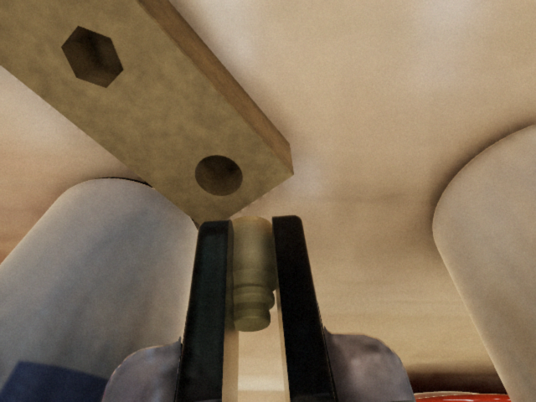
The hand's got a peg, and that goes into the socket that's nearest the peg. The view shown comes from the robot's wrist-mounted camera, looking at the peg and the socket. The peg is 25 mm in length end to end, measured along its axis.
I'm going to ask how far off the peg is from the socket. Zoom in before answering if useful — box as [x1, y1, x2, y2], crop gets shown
[110, 152, 360, 402]
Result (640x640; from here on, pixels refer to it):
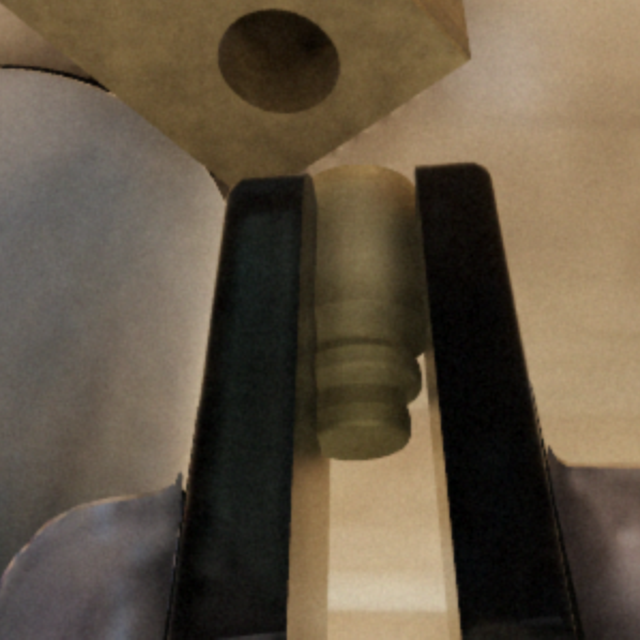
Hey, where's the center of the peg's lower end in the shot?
(357, 201)
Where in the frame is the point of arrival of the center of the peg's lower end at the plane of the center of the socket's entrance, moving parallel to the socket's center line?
(364, 67)
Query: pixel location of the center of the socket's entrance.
(279, 63)
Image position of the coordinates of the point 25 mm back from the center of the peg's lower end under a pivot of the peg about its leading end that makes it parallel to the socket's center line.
(346, 417)
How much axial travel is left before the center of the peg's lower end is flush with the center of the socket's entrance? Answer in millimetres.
25 mm
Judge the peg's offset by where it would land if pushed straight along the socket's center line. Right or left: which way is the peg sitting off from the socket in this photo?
right
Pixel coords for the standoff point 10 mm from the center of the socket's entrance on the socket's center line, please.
(269, 110)
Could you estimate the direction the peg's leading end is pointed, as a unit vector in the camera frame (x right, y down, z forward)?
[-0.06, -0.75, 0.66]
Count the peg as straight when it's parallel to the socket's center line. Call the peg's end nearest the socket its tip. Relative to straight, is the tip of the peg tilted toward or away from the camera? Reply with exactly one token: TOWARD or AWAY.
TOWARD
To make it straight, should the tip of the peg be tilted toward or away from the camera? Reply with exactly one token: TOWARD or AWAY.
AWAY
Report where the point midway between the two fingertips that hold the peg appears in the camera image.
(365, 232)
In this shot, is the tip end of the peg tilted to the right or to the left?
It's tilted to the left.
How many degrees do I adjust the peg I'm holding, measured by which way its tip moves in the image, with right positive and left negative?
5°
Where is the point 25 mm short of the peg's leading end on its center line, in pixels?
(364, 446)
